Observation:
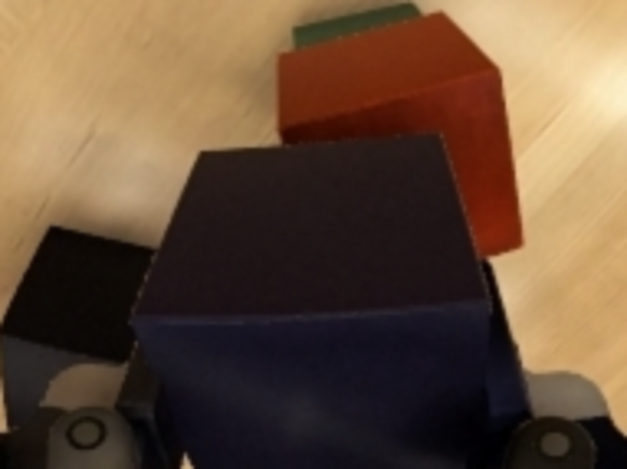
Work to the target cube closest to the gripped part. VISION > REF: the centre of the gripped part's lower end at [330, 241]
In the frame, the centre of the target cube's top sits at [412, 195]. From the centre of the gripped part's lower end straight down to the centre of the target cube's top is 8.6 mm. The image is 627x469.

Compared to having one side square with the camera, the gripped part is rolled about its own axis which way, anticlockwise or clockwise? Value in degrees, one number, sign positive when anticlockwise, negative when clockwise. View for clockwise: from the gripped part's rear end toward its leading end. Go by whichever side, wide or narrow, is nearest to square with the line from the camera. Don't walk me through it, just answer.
8

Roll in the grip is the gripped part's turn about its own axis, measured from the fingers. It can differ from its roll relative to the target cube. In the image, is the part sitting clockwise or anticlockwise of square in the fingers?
anticlockwise

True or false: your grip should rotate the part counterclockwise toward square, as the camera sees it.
False

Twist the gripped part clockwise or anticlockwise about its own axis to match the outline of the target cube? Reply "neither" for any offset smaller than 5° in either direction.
Anticlockwise

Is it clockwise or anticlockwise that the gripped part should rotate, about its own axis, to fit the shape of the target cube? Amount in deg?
Anticlockwise, 8°
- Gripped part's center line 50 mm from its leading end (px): [323, 427]
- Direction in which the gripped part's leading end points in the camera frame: [0.02, -0.36, 0.93]
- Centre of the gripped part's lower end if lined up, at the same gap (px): [420, 215]
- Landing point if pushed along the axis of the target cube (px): [327, 220]
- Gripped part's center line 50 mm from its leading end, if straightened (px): [358, 422]
